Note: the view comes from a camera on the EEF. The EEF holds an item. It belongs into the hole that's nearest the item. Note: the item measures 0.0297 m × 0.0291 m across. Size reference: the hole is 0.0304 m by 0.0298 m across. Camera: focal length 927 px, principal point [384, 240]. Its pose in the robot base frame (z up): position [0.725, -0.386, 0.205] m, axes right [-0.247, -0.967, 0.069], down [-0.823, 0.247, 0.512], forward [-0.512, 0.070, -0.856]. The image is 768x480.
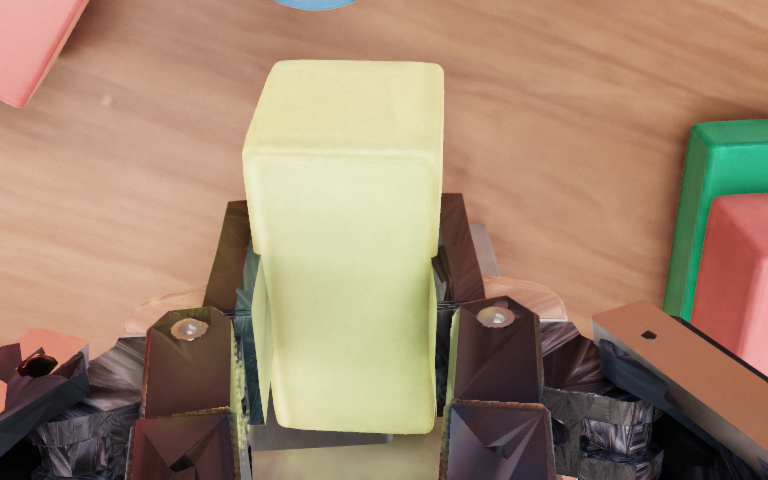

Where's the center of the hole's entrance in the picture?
[313, 393]
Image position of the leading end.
[361, 376]
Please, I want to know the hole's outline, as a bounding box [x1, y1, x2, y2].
[230, 342, 394, 453]
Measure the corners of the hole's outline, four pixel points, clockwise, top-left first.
[242, 350], [384, 342], [394, 443], [230, 453]
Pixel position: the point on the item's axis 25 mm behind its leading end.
[357, 278]
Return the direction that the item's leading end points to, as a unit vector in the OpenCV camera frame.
[0.02, 0.79, 0.61]
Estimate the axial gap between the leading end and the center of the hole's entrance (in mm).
3.7
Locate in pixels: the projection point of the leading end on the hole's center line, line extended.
[311, 379]
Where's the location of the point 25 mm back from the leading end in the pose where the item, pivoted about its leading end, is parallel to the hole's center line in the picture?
[356, 268]
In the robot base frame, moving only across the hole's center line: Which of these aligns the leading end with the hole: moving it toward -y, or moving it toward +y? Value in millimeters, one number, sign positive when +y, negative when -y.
+9.5
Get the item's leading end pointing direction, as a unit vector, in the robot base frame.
[-0.97, 0.22, -0.11]
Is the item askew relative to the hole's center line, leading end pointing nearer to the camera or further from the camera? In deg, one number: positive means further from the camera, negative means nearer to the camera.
+7
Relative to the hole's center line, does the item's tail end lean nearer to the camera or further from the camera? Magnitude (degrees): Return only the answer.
7 degrees nearer
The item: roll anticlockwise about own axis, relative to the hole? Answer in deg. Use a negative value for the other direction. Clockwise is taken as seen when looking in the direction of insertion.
-8
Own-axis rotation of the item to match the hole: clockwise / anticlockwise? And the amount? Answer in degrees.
8 degrees anticlockwise
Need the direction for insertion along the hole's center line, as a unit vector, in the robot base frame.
[-0.98, 0.22, 0.00]
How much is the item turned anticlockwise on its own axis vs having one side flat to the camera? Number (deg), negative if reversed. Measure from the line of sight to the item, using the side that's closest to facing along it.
-7
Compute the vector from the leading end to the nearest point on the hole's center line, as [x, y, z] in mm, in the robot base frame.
[2.2, 9.5, -0.3]
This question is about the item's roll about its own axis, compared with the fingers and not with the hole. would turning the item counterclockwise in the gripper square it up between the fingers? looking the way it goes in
yes
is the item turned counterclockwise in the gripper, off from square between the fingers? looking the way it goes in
no
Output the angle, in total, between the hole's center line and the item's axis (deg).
7
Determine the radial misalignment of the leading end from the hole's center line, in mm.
9.7
